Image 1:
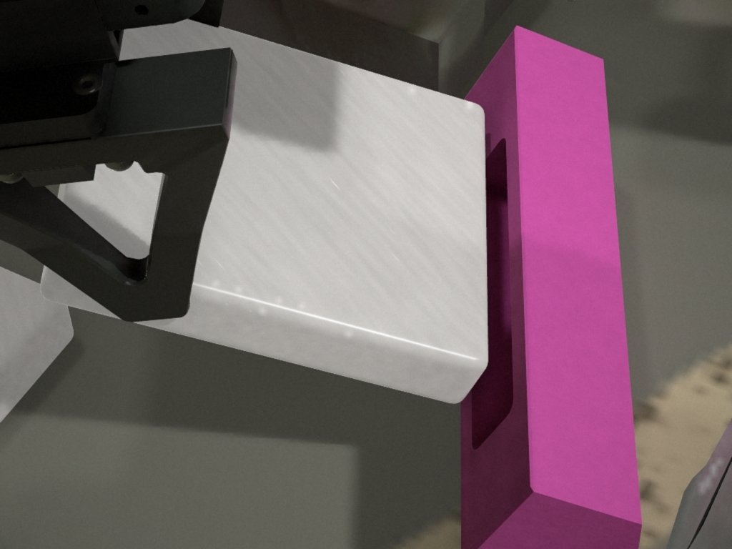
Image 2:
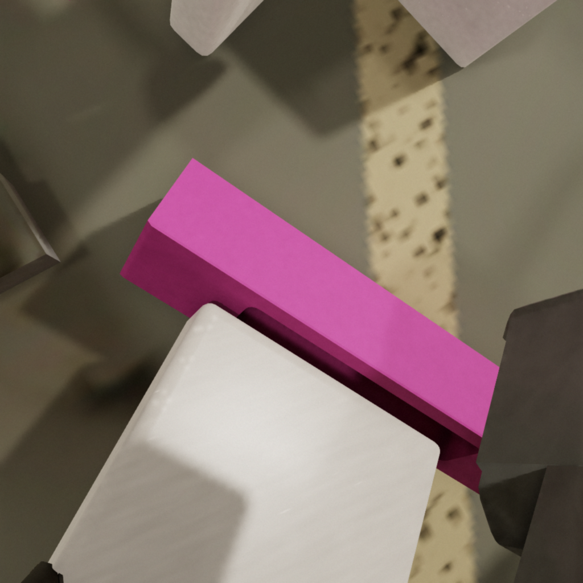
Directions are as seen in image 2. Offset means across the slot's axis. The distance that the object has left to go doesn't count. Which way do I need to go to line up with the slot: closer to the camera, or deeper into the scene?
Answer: Deeper into the scene.
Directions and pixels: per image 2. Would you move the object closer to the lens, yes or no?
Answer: No
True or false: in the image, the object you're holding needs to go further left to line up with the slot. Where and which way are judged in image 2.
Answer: False
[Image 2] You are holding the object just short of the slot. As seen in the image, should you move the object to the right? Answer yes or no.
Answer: Yes
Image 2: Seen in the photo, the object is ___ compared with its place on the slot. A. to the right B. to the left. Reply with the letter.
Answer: B
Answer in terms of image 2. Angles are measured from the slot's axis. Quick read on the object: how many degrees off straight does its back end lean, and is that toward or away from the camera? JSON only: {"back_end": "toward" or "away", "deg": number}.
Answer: {"back_end": "away", "deg": 4}
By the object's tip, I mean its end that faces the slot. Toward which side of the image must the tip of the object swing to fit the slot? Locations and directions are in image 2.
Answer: Left
